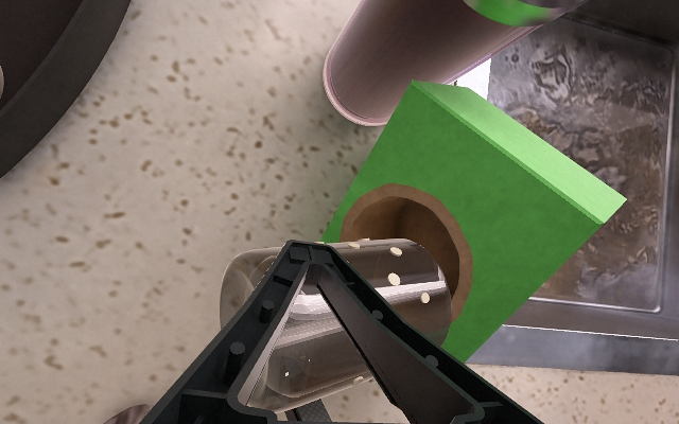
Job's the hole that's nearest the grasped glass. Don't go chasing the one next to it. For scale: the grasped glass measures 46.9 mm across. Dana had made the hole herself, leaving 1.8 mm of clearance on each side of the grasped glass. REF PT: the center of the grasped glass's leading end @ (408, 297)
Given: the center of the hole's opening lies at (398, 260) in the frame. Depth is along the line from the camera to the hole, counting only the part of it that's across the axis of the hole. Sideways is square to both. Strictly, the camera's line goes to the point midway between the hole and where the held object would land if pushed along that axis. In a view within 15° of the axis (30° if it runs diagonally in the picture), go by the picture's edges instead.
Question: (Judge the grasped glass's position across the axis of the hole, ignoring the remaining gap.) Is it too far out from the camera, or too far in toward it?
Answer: Too far in toward the camera, 3.3 mm.

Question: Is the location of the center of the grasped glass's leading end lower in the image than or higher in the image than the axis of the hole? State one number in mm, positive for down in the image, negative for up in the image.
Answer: 13.7

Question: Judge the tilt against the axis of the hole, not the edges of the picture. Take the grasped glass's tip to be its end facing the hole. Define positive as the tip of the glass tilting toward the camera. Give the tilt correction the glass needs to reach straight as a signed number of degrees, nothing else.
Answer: -13

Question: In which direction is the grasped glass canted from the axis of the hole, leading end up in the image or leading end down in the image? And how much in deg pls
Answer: Down, 13°

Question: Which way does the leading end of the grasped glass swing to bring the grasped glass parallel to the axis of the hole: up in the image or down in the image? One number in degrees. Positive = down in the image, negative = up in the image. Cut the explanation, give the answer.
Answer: -13
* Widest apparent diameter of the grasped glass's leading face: 122 px
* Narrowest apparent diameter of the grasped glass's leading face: 77 px
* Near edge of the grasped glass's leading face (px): (446, 275)
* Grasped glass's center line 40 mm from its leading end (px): (312, 318)
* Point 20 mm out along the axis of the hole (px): (369, 274)
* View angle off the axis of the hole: 35°
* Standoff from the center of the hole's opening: 10.5 mm
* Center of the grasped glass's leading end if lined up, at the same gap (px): (384, 267)
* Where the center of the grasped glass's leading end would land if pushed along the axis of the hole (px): (422, 289)
